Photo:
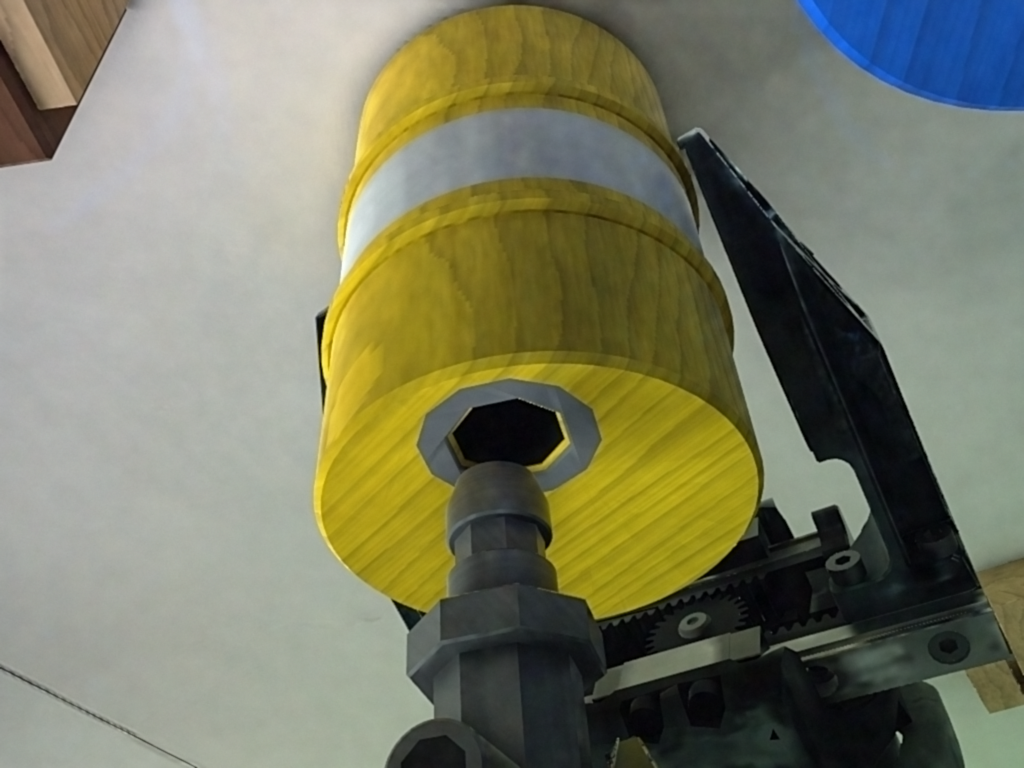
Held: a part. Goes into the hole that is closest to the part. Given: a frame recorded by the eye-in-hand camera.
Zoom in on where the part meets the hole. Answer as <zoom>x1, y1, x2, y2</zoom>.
<zoom>310, 238, 840, 768</zoom>
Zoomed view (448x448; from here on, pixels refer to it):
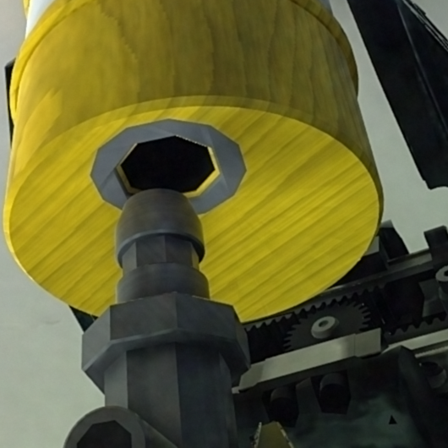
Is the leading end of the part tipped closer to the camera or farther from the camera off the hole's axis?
closer
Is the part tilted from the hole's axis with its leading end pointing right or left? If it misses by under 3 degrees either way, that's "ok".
ok
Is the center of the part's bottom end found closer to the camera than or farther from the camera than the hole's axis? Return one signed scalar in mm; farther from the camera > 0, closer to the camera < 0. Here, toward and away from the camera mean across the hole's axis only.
0.0
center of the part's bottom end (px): (157,207)
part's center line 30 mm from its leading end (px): (170,420)
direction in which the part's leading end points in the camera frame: [-0.06, -0.75, 0.66]
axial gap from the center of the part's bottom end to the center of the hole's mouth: 6.3 mm
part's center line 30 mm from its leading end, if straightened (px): (167,416)
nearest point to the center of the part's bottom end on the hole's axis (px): (170,206)
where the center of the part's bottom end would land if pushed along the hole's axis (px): (155,173)
